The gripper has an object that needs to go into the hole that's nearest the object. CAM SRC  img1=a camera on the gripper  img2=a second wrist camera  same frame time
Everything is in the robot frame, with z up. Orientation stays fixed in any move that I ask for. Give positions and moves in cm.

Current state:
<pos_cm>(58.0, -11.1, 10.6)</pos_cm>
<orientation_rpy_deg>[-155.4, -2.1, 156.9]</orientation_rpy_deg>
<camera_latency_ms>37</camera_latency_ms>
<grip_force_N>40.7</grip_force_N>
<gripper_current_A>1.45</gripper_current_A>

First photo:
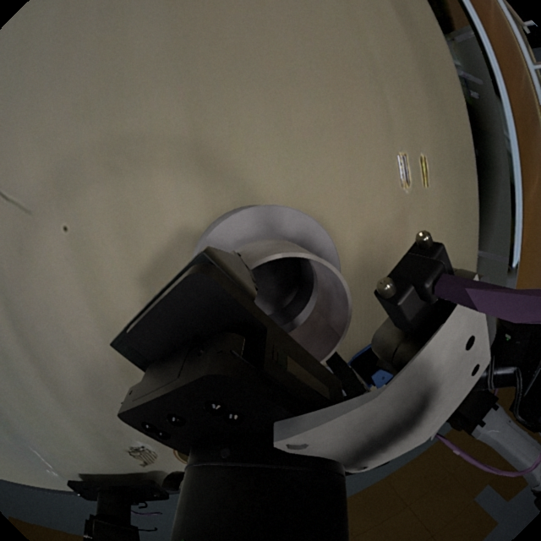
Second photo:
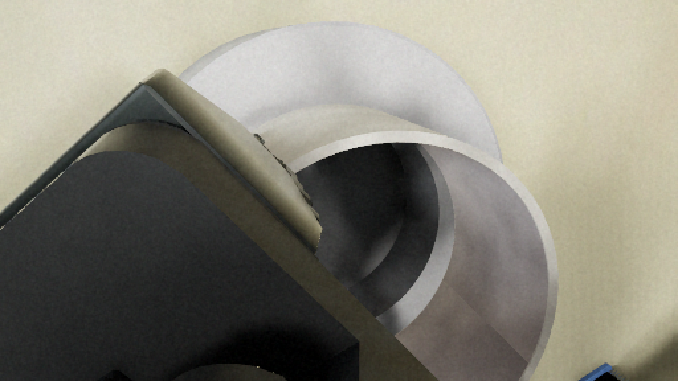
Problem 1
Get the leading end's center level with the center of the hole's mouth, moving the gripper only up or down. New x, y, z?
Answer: (58.0, -11.1, 7.3)

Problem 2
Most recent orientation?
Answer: [-155.4, -2.1, 156.9]
